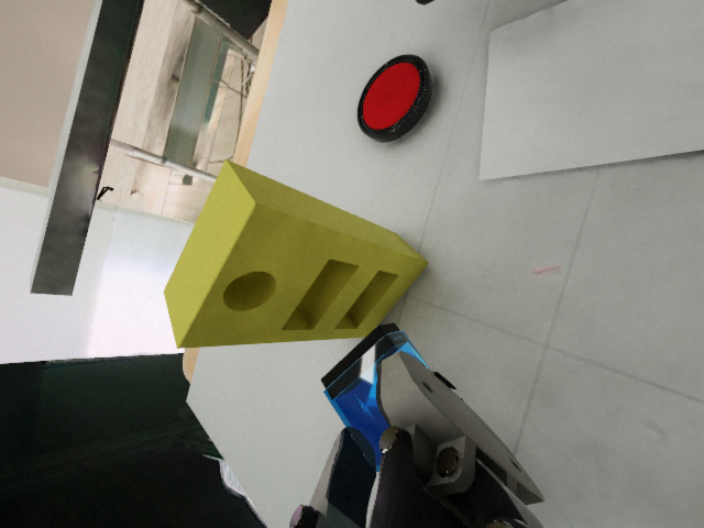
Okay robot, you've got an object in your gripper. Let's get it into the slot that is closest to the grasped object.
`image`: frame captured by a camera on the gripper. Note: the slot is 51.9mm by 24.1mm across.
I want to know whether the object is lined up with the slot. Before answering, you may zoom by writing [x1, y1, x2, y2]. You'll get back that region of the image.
[230, 200, 460, 430]
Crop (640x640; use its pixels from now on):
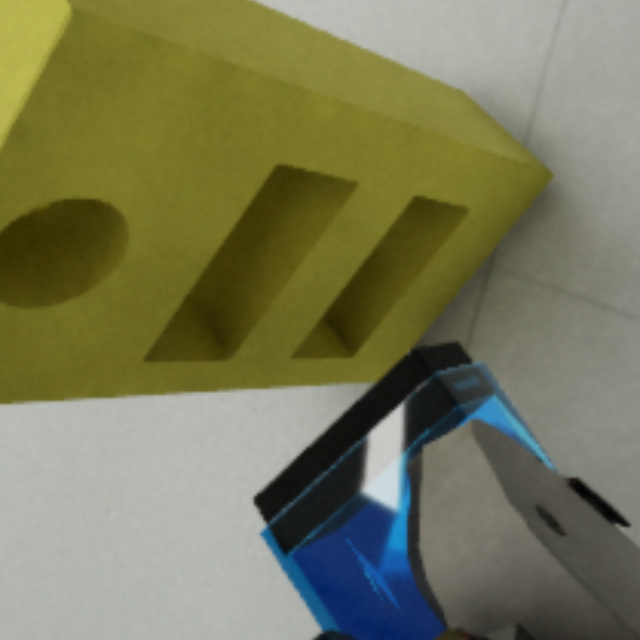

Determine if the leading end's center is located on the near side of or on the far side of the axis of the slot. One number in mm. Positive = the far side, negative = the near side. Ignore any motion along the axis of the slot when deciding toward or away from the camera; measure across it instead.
11

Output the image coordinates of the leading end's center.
(352, 417)

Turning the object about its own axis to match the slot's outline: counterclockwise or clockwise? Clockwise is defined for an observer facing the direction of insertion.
counterclockwise

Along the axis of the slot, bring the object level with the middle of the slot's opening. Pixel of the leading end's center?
(269, 295)

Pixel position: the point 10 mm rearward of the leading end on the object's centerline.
(382, 463)

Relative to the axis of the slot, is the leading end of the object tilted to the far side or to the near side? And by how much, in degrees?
10° to the near side

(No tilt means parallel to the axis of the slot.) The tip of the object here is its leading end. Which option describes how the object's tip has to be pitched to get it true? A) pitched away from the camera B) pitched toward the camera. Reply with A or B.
A

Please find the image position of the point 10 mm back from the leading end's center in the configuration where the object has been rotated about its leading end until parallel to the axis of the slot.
(381, 460)

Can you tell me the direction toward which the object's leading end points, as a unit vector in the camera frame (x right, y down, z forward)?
[-0.55, -0.72, 0.43]
